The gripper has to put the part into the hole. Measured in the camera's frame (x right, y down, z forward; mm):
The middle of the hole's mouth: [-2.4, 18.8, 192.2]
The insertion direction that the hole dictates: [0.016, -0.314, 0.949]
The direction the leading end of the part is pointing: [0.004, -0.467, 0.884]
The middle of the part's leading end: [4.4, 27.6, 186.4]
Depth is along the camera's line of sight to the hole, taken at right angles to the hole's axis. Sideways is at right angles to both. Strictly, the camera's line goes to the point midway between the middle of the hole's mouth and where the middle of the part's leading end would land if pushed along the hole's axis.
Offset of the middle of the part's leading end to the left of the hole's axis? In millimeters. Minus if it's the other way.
-7.1
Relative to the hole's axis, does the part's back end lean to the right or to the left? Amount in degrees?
Right, 1°
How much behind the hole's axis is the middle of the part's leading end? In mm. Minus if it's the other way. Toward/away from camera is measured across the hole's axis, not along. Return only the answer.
6.3
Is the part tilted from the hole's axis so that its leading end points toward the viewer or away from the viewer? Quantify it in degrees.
Toward, 10°
